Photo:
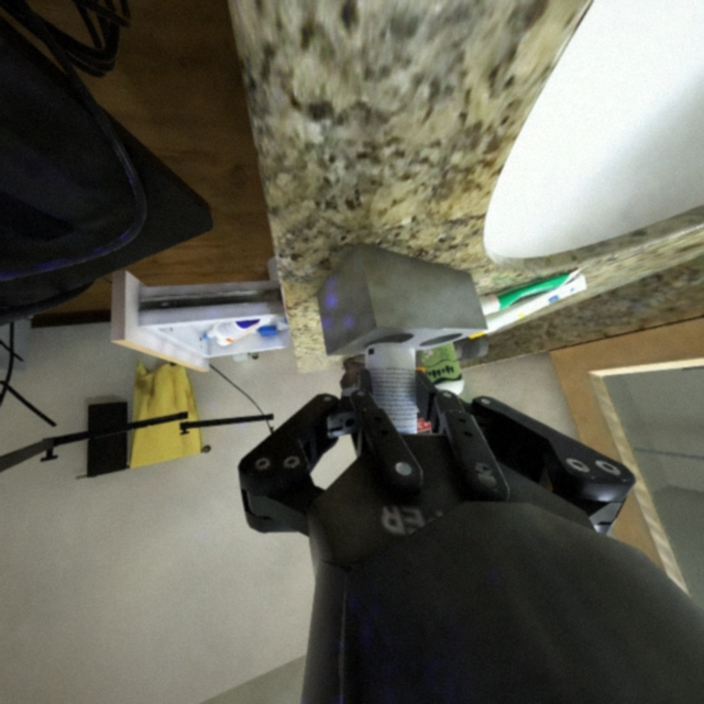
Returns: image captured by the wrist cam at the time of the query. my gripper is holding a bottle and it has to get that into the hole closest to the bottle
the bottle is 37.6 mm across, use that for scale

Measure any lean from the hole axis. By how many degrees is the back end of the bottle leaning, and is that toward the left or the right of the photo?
12.0°, toward the left.
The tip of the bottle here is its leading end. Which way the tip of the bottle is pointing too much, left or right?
It points too much to the right.
